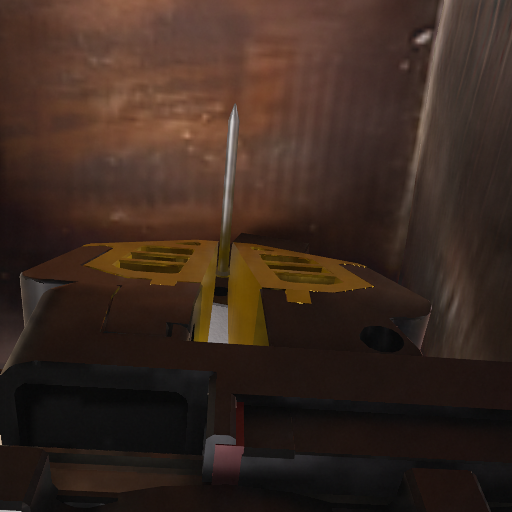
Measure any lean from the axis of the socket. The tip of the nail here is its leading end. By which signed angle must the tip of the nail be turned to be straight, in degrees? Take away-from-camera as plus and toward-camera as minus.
-6.4°
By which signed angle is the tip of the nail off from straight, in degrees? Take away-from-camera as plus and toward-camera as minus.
+6.4°
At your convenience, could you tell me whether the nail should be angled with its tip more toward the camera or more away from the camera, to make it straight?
Toward
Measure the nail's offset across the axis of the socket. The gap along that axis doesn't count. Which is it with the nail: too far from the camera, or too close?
Too close to the camera, 5.6 mm.
